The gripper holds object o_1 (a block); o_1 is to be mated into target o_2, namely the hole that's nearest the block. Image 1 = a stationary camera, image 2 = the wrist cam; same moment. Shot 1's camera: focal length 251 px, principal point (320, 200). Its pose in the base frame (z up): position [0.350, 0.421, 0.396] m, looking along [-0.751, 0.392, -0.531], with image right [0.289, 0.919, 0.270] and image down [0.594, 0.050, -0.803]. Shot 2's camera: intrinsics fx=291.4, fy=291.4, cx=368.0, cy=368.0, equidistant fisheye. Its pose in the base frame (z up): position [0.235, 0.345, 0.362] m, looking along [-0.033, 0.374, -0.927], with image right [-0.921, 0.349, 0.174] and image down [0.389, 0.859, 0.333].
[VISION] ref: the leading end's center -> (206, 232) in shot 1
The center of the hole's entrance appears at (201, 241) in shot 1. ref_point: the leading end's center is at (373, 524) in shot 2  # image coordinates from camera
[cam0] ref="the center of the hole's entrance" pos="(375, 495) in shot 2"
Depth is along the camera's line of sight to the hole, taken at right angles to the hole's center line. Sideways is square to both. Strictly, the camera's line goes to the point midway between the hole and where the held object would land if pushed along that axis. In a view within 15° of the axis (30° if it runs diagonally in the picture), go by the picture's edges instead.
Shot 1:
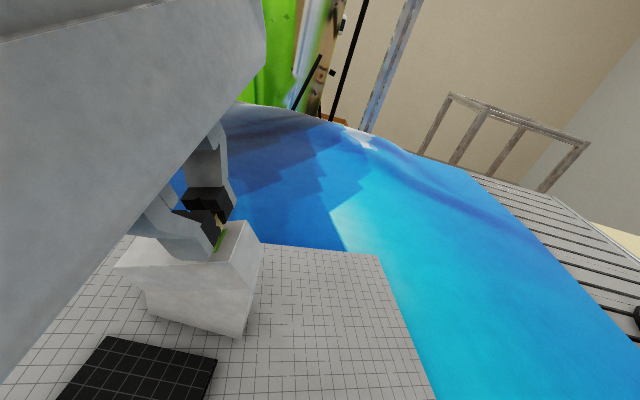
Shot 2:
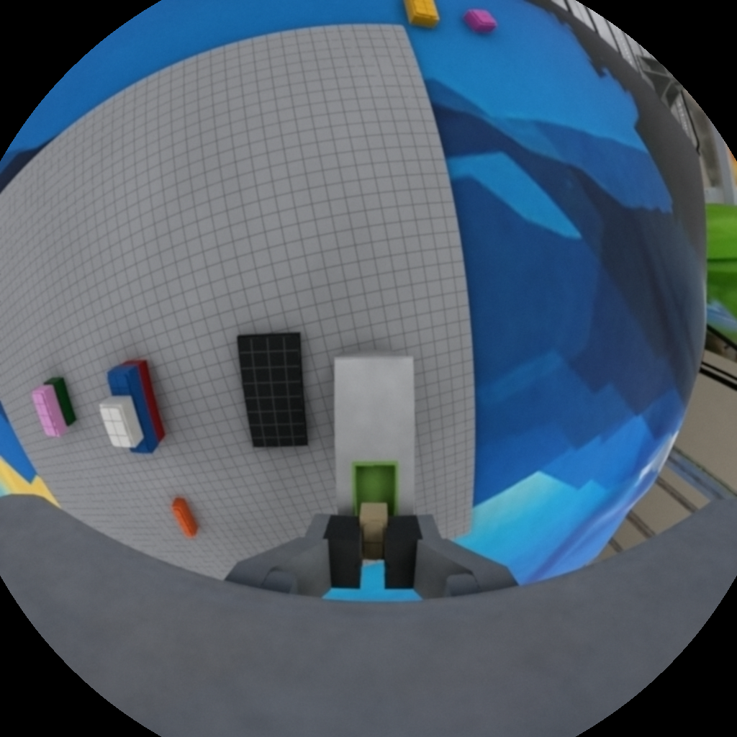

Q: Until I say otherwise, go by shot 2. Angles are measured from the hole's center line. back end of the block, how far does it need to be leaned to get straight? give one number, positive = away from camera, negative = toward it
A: -5°

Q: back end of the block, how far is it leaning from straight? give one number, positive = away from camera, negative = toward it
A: +5°

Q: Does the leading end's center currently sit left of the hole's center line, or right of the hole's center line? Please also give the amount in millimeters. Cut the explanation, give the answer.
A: left, 0.5 mm

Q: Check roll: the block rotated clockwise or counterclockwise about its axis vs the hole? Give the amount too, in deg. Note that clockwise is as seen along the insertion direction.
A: clockwise, 1°

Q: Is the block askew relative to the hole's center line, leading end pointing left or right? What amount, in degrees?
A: right, 1°

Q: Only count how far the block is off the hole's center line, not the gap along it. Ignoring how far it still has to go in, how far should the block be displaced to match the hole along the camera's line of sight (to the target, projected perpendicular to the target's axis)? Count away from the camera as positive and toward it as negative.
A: -7.7 mm

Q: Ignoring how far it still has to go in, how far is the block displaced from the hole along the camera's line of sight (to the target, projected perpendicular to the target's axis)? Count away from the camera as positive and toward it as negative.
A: +7.7 mm
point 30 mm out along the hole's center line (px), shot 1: (166, 200)
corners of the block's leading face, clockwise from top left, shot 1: (196, 226), (224, 226), (218, 238), (188, 238)
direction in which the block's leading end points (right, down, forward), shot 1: [0.14, 0.72, 0.68]
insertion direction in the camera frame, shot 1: [0.21, 0.73, 0.65]
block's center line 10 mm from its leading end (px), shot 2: (373, 539)
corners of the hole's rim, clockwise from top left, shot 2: (354, 465), (395, 464), (395, 524), (355, 524)
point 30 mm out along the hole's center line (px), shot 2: (375, 532)
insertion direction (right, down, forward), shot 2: [0.02, 0.13, 0.99]
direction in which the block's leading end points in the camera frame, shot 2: [0.04, 0.05, 1.00]
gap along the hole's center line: 7.4 mm
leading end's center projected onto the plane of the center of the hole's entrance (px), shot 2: (373, 516)
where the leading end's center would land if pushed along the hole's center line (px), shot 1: (214, 241)
